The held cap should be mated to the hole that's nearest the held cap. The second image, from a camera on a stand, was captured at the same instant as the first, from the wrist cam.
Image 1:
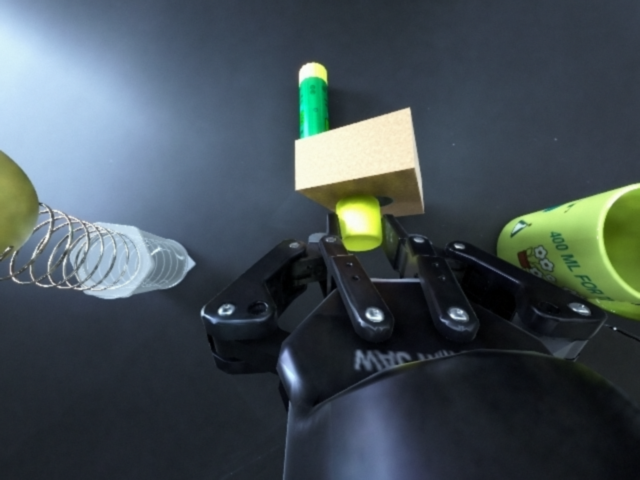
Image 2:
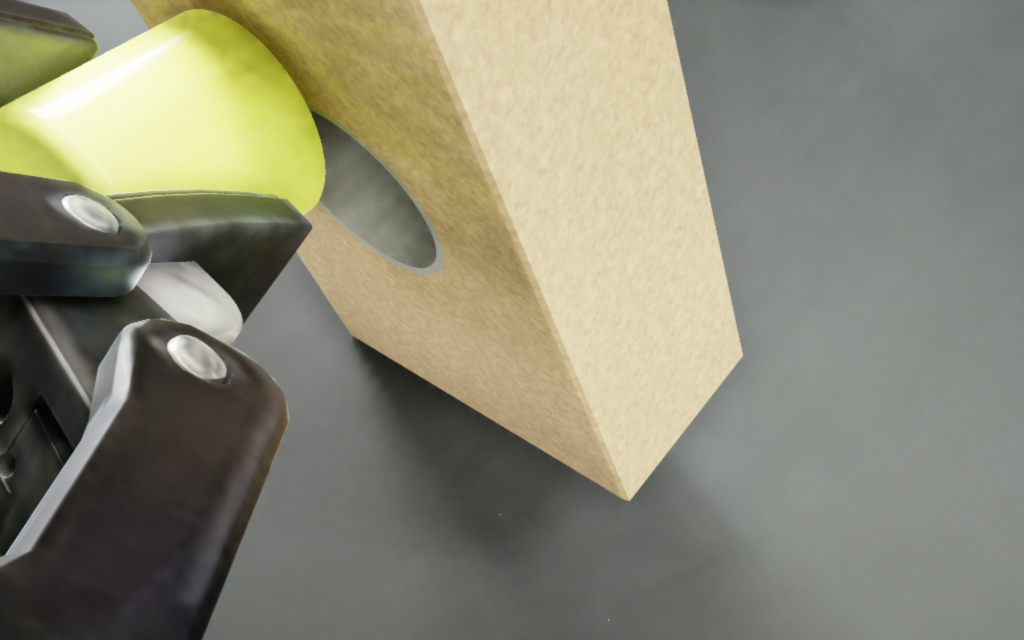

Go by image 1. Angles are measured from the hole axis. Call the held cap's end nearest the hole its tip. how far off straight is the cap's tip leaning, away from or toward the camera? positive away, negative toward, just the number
+17°
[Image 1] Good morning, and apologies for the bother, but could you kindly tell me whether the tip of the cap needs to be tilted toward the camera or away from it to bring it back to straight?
Toward
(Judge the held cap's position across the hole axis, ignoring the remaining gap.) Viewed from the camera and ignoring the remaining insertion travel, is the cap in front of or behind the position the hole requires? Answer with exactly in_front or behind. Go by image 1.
in_front
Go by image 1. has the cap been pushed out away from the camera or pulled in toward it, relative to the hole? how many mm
pulled in toward the camera, 14.8 mm
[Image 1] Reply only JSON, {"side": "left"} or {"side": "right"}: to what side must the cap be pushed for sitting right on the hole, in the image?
{"side": "right"}
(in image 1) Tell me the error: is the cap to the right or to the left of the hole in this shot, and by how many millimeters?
To the left, 10.7 millimeters
